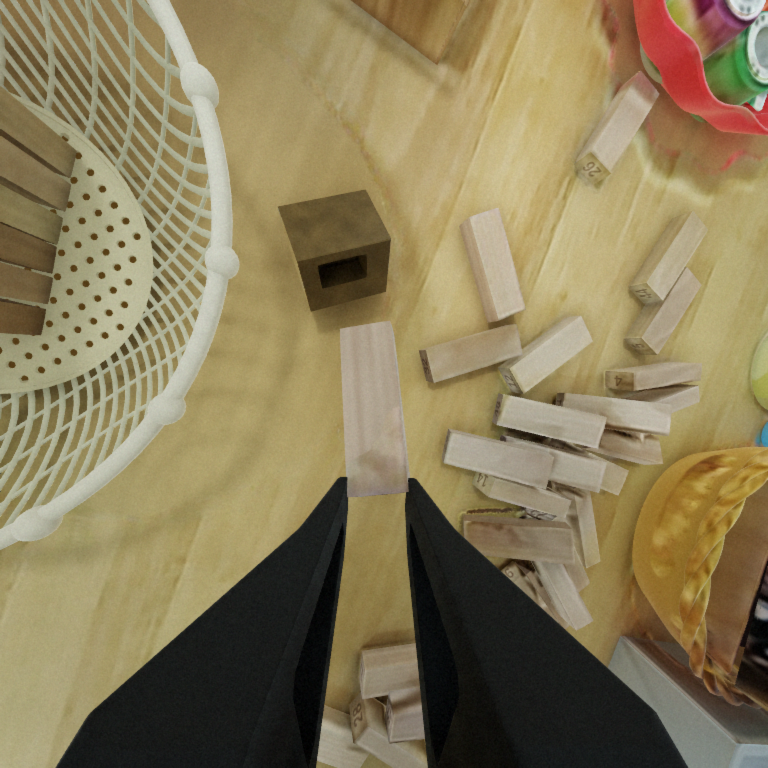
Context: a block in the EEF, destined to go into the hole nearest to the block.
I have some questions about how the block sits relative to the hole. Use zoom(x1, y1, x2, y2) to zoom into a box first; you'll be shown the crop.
zoom(180, 190, 580, 590)
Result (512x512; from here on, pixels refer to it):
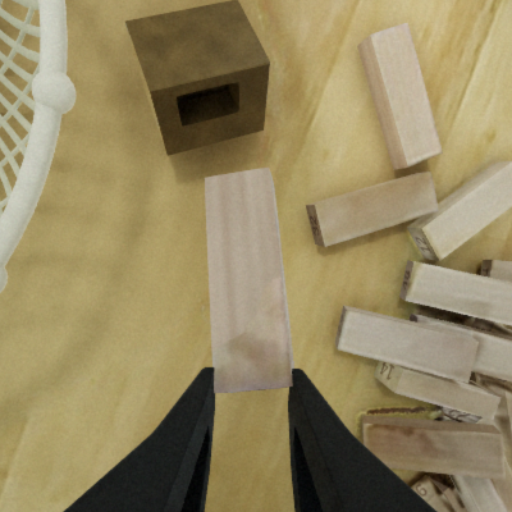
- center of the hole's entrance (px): (209, 104)
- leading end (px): (240, 181)
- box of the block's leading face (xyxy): [204, 166, 274, 194]
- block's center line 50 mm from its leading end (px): (252, 331)
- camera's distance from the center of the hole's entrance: 15.2 cm
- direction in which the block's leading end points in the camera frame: [-0.09, -0.94, 0.32]
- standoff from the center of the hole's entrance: 35.4 mm
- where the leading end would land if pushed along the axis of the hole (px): (208, 104)
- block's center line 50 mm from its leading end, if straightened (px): (298, 319)
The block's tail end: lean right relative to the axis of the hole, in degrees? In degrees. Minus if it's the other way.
-16
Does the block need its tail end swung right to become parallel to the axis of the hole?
yes
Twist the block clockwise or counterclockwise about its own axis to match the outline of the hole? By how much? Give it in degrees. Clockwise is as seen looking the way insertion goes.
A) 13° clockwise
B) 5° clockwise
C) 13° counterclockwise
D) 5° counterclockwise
A
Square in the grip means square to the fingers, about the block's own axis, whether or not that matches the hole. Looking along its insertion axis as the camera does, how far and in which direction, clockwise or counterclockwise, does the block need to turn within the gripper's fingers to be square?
It needs to turn 11° clockwise in the fingers.
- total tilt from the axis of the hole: 16°
